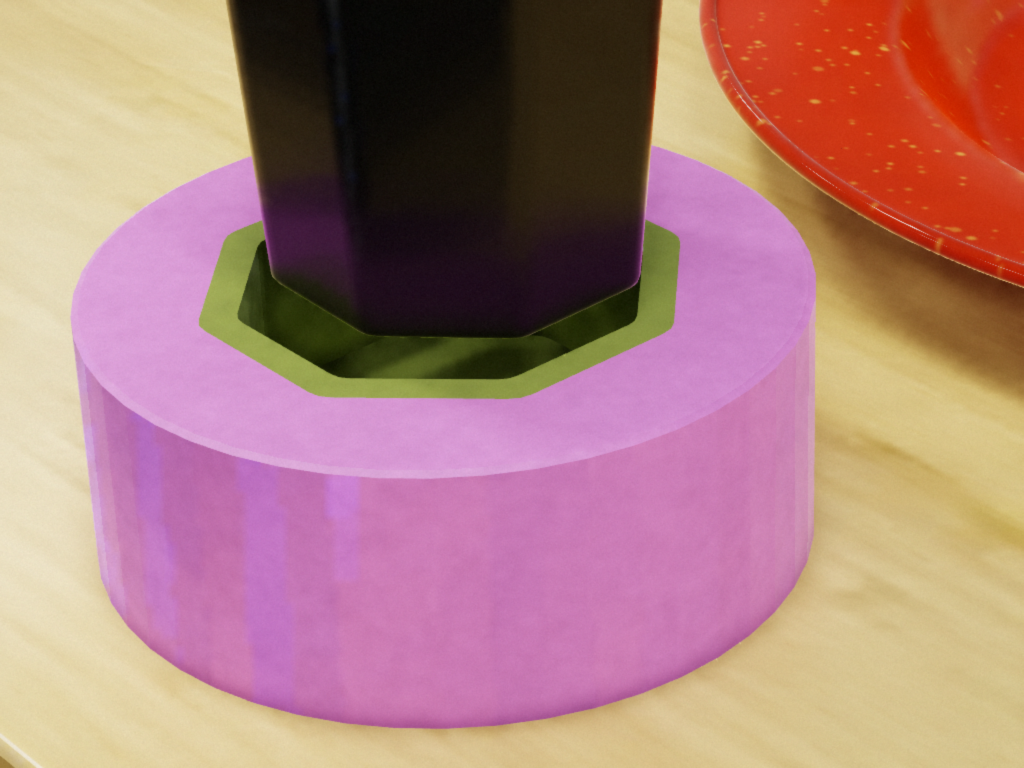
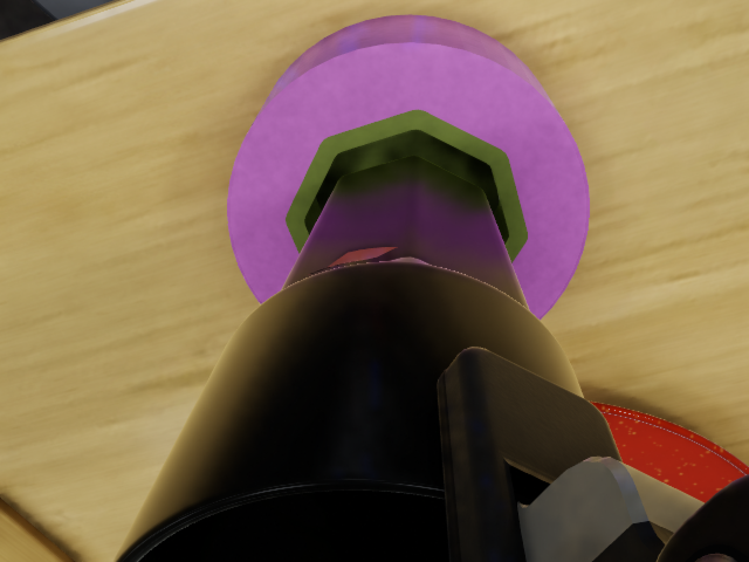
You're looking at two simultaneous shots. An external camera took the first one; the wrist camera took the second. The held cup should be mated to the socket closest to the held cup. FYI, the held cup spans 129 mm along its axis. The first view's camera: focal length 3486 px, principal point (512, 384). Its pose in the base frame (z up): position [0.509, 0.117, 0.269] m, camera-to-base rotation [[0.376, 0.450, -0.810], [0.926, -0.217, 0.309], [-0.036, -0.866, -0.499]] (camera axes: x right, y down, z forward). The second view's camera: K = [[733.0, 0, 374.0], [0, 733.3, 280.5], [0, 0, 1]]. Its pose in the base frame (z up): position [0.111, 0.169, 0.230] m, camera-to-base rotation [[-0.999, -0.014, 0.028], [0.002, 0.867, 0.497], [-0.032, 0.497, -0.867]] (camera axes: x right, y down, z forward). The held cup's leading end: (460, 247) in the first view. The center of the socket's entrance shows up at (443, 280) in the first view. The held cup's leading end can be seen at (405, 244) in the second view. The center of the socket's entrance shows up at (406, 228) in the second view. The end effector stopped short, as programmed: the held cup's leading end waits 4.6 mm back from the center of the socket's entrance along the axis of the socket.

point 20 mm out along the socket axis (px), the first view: (436, 150)
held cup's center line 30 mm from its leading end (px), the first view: (453, 52)
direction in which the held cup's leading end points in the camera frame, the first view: [0.03, 0.85, 0.53]
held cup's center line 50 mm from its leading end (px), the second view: (398, 345)
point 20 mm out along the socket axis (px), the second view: (407, 262)
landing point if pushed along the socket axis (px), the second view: (405, 237)
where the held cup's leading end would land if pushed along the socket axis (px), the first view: (462, 277)

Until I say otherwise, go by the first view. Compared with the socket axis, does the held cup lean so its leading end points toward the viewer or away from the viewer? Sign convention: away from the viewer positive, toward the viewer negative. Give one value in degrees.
2.0

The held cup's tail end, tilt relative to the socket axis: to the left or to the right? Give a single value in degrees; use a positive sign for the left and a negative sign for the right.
-0.5

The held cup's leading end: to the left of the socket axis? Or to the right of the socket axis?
right

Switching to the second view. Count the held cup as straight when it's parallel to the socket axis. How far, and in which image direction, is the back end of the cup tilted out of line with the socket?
2.0° to the left

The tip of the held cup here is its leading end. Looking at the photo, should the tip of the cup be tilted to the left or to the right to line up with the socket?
To the left.

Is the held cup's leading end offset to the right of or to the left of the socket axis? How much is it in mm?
left, 0.4 mm
